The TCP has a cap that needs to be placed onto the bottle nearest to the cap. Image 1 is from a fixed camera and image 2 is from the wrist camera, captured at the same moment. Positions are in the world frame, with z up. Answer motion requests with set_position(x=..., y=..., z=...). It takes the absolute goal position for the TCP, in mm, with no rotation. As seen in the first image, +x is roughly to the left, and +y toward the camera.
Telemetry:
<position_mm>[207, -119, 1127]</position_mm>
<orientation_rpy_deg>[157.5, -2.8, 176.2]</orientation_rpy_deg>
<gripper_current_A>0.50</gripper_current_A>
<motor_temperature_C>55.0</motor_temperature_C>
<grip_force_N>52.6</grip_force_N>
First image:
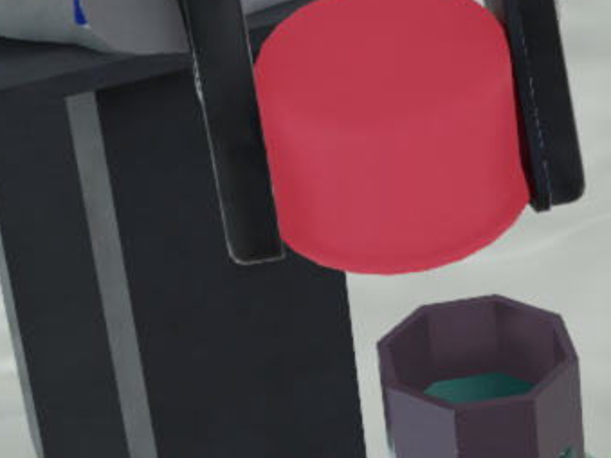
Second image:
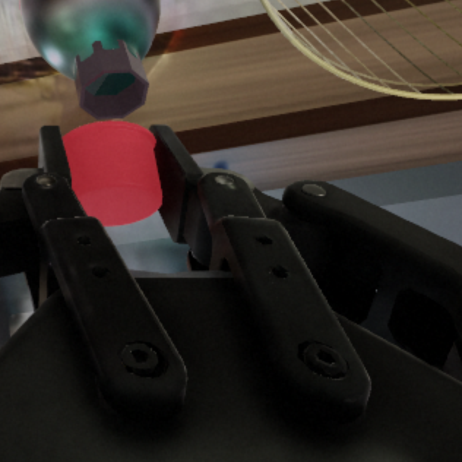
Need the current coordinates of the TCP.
[207, -119, 1127]

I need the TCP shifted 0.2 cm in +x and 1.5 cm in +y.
set_position(x=209, y=-104, z=1127)

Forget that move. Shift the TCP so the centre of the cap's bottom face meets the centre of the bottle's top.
set_position(x=199, y=-119, z=1101)
